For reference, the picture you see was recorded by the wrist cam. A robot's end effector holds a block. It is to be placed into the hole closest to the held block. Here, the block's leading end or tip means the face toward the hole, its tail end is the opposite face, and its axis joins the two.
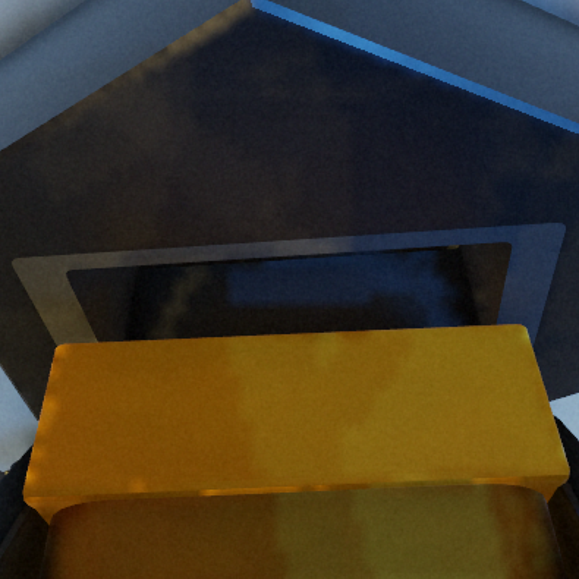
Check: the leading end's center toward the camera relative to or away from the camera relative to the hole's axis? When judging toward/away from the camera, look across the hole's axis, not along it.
Away
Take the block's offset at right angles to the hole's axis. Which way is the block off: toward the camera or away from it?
Away from the camera, 2.3 mm.
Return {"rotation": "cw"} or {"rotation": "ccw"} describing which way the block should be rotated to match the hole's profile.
{"rotation": "ccw"}
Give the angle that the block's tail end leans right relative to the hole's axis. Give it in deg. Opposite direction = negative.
1
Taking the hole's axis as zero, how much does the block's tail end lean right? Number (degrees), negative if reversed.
1
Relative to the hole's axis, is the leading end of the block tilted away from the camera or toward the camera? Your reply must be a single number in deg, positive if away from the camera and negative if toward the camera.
-3
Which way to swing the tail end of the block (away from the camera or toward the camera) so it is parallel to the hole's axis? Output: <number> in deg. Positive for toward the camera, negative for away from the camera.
3
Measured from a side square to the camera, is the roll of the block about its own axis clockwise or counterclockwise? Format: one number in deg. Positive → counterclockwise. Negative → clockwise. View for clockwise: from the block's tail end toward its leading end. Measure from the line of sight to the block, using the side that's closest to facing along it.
1
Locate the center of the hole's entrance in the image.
(293, 319)
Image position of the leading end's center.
(293, 385)
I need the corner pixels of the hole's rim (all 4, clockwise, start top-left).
(63, 270), (513, 241), (488, 361), (117, 382)
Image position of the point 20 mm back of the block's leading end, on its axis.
(299, 540)
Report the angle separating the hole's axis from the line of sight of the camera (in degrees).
57°
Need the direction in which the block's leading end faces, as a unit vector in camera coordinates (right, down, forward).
[-0.03, -0.69, 0.73]
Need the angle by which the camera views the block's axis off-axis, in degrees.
65°
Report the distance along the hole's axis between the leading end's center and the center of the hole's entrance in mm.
9.5 mm
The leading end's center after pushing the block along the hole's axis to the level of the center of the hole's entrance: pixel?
(292, 328)
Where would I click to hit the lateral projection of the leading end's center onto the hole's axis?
(295, 377)
